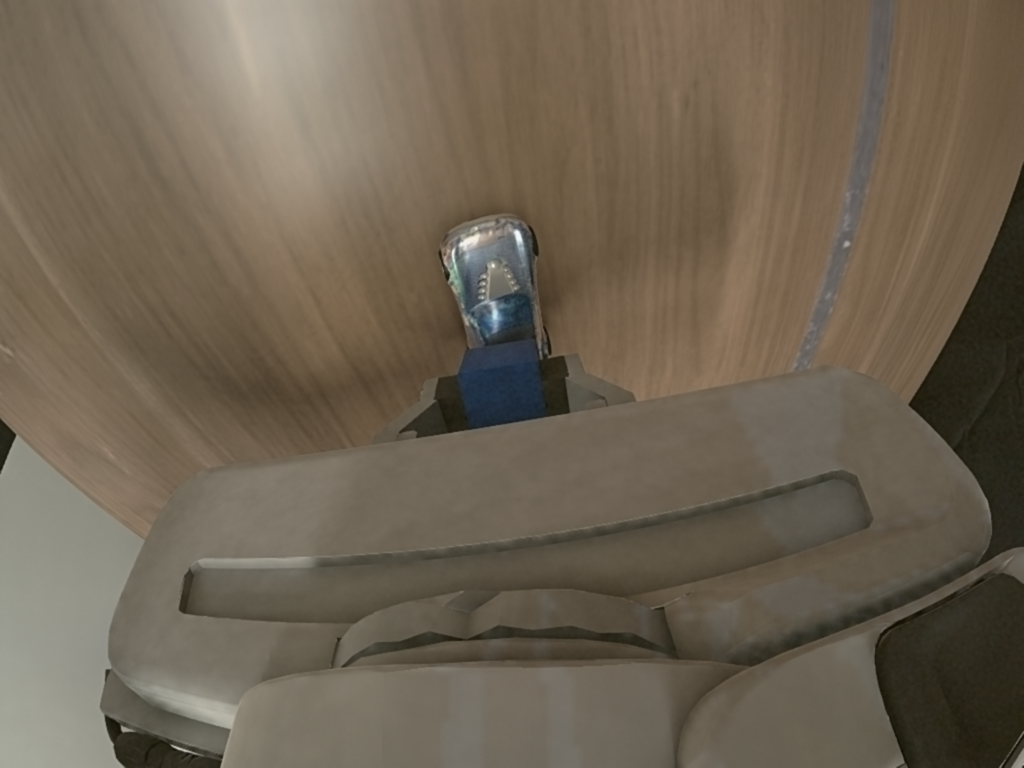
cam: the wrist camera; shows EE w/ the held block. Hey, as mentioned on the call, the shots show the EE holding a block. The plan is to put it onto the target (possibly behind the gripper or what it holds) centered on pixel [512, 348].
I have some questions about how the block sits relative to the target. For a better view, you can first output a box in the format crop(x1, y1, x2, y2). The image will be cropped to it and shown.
crop(420, 290, 610, 480)
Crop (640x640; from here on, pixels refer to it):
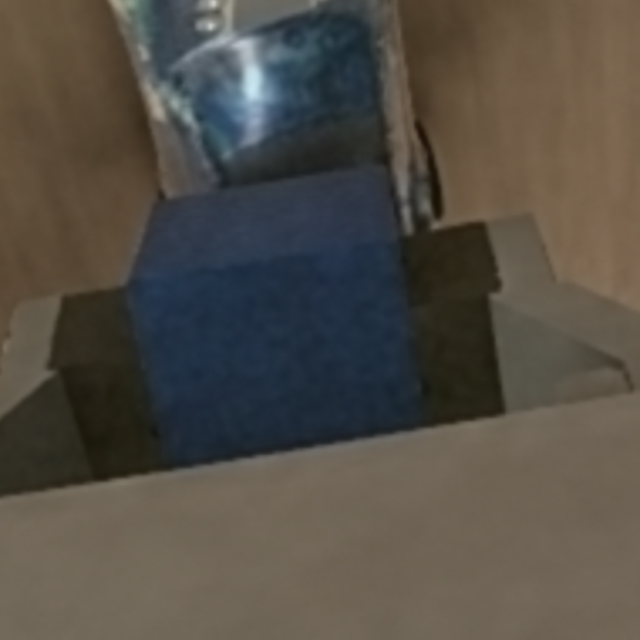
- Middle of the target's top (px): (312, 198)
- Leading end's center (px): (287, 290)
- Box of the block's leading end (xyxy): [150, 161, 420, 412]
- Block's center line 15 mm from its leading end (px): (285, 345)
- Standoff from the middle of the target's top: 9.7 mm
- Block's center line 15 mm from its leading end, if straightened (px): (325, 392)
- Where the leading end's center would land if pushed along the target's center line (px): (266, 231)
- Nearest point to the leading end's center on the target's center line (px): (336, 257)
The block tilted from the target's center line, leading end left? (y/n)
No
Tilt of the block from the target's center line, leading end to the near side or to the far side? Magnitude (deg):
27 degrees to the far side
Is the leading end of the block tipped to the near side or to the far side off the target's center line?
Far side
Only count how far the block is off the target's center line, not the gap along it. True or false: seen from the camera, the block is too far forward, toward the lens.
False
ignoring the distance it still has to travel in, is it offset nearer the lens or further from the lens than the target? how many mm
further from the lens, 2.1 mm
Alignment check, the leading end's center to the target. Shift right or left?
Right
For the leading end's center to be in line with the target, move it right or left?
Right
